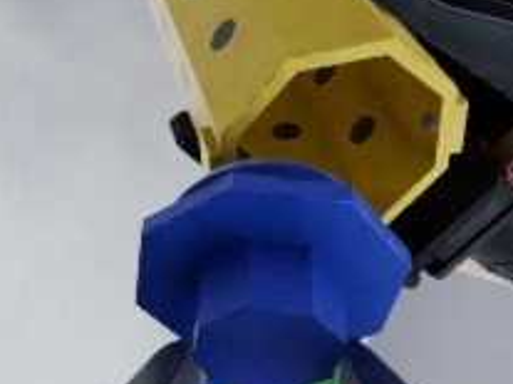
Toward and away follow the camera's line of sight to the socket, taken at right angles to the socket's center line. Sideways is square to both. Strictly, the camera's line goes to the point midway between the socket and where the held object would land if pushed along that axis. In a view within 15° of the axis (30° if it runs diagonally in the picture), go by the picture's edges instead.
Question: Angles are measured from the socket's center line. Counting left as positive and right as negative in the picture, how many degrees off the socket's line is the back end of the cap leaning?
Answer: 16.4°
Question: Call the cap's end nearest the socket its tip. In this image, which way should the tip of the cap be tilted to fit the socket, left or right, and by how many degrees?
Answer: Left, 16.4 degrees
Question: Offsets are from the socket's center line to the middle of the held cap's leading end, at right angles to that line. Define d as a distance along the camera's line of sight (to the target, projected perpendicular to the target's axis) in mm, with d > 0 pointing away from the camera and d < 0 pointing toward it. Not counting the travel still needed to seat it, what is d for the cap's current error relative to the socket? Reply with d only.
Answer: 2.3
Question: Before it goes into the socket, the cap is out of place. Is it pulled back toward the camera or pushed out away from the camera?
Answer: Pushed out
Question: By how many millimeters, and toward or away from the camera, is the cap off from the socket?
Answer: 2.3 mm away from the camera.
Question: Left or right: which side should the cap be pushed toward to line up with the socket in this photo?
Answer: right
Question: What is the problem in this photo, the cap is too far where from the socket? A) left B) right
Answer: A
